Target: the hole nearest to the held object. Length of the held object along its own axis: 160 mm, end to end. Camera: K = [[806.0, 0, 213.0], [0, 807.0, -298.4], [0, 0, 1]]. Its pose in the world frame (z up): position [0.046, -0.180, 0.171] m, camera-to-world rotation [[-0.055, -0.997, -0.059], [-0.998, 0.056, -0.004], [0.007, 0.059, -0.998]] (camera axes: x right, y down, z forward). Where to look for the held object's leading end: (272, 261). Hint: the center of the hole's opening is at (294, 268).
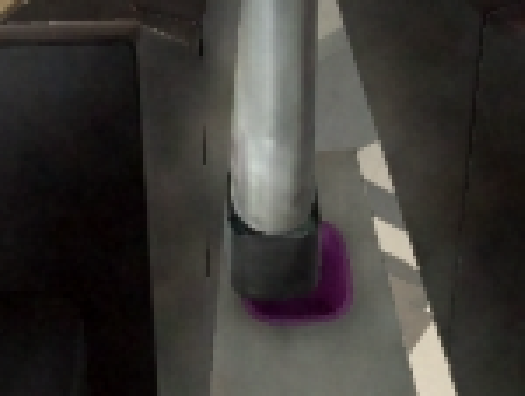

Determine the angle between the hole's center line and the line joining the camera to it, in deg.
35
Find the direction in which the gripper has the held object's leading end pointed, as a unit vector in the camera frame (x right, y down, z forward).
[0.02, 0.94, 0.33]
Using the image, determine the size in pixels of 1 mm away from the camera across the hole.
6.2
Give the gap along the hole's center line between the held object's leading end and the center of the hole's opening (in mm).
1.8
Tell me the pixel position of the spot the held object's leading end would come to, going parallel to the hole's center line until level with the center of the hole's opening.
(272, 269)
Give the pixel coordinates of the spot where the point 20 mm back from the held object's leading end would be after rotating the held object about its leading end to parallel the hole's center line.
(269, 169)
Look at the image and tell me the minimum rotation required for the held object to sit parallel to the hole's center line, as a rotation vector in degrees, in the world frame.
[0, -1, 1]
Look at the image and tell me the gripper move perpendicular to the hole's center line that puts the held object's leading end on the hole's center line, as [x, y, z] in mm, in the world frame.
[-0.1, -3.6, 0.1]
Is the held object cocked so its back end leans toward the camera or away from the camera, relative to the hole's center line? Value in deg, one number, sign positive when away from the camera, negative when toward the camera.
1
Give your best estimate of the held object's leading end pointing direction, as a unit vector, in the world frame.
[-0.96, 0.03, -0.28]
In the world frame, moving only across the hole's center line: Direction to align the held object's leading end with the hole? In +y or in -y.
-y
